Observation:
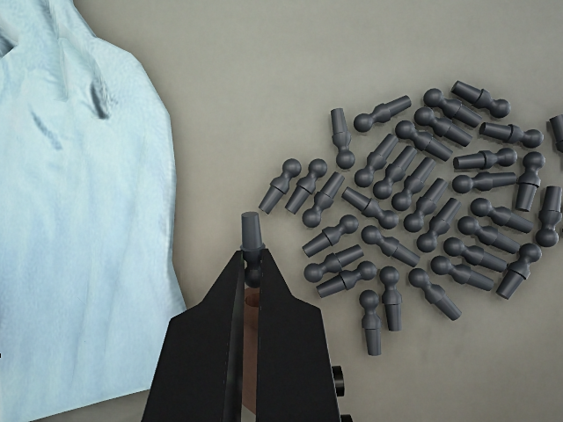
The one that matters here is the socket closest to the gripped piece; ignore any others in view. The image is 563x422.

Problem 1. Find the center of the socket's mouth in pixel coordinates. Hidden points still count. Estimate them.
(258, 299)
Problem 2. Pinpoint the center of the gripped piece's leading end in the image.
(256, 286)
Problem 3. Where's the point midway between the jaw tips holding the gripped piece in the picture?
(253, 251)
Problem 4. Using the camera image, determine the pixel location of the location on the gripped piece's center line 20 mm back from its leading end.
(250, 224)
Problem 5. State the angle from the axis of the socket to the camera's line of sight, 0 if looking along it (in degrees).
58.9 degrees
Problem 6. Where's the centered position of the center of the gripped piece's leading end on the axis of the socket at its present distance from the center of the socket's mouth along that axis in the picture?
(257, 286)
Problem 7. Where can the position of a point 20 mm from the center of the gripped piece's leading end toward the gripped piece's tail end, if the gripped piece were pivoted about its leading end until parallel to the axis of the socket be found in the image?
(252, 223)
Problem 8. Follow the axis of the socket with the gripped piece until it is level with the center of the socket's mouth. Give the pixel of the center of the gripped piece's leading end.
(256, 300)
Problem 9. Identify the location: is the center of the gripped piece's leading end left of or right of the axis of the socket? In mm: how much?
Left, 1 mm
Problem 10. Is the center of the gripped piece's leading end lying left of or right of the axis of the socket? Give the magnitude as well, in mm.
Left, 1 mm
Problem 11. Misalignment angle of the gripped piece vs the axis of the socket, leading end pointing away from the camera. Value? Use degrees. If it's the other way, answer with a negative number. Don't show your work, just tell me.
1.0
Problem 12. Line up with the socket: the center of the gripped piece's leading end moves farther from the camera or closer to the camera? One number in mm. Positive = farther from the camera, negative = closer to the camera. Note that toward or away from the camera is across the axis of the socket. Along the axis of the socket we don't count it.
0
